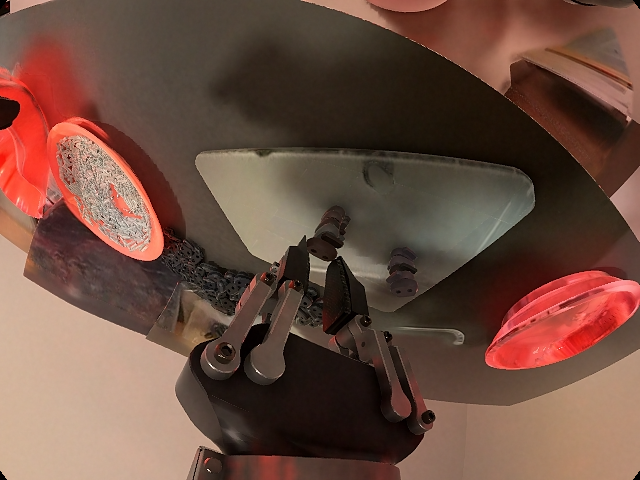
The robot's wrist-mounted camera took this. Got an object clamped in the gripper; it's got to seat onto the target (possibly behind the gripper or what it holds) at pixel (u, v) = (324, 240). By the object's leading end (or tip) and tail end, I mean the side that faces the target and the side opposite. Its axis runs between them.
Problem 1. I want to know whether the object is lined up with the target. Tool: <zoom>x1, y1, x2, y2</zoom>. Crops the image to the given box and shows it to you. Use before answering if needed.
<zoom>270, 200, 370, 300</zoom>
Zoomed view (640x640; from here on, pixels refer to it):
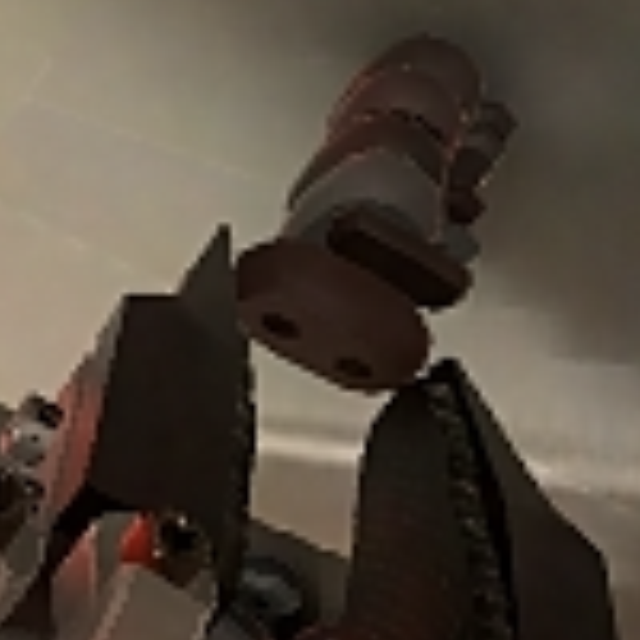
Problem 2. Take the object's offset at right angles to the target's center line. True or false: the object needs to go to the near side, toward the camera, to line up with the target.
False
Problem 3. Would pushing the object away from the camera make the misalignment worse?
No
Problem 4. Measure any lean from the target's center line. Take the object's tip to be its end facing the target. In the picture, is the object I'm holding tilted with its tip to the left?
No
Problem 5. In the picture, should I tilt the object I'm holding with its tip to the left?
Yes
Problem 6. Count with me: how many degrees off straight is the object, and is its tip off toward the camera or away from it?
12 degrees, toward the camera.
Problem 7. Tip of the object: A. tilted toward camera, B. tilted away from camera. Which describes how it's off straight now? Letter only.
A
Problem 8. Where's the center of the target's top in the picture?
[351, 256]
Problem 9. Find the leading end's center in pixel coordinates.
[338, 288]
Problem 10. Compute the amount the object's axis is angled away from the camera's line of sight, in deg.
61°
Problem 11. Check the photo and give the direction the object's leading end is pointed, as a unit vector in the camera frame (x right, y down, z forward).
[0.31, -0.81, 0.49]
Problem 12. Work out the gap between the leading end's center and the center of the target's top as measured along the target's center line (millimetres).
7 mm
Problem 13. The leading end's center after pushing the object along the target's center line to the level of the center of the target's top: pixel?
[351, 240]
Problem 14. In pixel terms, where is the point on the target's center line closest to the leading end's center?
[338, 304]
